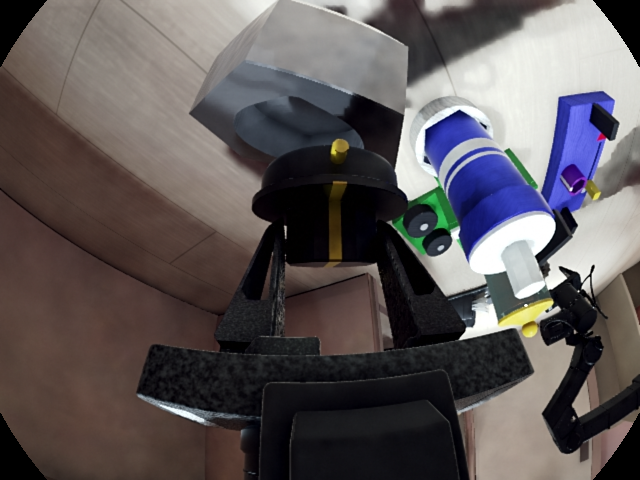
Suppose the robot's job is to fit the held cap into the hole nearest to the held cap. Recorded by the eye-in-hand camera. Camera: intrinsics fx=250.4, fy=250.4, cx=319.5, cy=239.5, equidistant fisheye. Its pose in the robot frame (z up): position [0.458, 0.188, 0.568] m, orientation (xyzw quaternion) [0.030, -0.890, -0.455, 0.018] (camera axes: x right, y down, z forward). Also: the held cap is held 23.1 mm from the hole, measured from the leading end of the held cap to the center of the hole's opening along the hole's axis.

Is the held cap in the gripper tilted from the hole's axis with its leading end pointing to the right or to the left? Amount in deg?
left, 11°
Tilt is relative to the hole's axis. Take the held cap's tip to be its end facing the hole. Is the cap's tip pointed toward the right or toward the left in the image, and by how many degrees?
Toward the left, 11°
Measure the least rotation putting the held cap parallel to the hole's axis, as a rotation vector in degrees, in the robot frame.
[-6, 10, -5]
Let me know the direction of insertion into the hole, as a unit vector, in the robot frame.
[-0.17, -0.53, -0.83]
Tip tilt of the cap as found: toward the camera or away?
As found, the tip is tilted 7° away from the camera.
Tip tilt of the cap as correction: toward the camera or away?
As correction, the tip should be tilted 7° toward the camera.
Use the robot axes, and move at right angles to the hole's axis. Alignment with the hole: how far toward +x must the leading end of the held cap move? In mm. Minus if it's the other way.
22.6
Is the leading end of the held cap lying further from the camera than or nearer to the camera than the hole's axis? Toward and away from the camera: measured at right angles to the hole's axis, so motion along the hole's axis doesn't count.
nearer
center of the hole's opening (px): (297, 139)
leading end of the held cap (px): (329, 176)
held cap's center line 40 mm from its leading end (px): (330, 252)
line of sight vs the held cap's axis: 66°
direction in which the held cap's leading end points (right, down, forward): [0.00, -0.99, 0.16]
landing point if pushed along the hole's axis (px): (337, 138)
